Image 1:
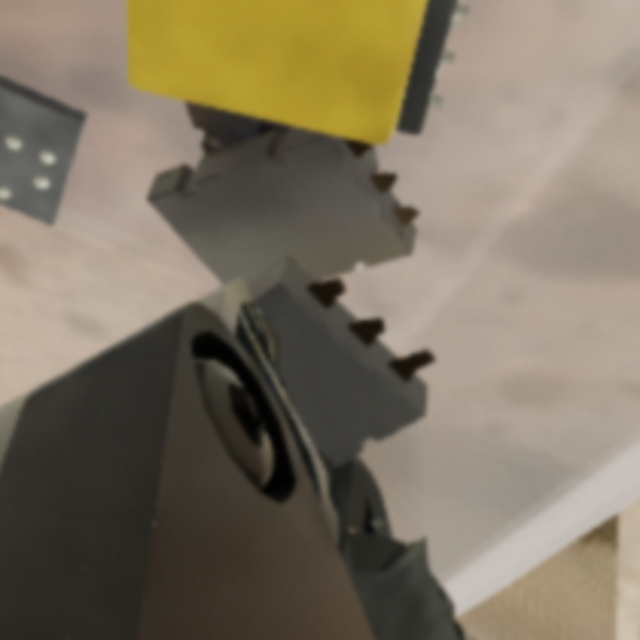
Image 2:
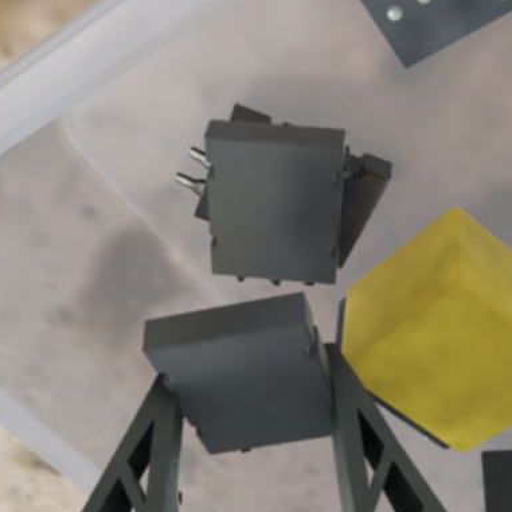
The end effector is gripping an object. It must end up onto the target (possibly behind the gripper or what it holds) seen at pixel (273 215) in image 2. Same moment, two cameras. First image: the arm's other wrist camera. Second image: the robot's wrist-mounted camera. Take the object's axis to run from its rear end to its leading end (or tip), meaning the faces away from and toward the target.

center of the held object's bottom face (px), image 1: (266,382)
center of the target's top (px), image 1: (277,229)
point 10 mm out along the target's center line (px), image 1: (258,291)
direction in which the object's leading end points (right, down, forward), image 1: [0.13, -0.62, 0.77]
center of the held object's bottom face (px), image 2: (252,363)
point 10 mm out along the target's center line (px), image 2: (263,258)
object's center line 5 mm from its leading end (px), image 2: (252,397)
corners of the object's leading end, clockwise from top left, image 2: (145,318), (304,289), (345,402), (209,424)
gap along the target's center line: 24.5 mm
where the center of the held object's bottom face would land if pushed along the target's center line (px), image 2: (276,245)
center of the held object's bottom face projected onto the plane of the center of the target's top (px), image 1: (314,213)

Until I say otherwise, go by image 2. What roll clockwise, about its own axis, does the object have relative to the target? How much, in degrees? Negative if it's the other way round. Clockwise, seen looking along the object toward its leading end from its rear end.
-14

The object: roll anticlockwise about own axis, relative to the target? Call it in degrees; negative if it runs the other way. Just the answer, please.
14

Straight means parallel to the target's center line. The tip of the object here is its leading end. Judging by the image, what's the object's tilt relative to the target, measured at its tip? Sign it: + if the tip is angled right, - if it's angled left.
-10°

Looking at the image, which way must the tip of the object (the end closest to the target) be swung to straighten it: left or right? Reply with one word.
right

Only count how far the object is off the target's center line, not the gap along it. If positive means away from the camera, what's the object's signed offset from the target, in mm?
+5.3 mm

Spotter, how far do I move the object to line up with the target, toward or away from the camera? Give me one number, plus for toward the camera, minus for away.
+5.3 mm

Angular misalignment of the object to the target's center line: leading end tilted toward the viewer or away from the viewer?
toward

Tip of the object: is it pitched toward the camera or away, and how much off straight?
Toward, 8°

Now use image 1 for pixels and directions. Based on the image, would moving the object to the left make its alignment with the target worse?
No

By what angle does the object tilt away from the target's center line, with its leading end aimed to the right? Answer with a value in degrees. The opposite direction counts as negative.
0
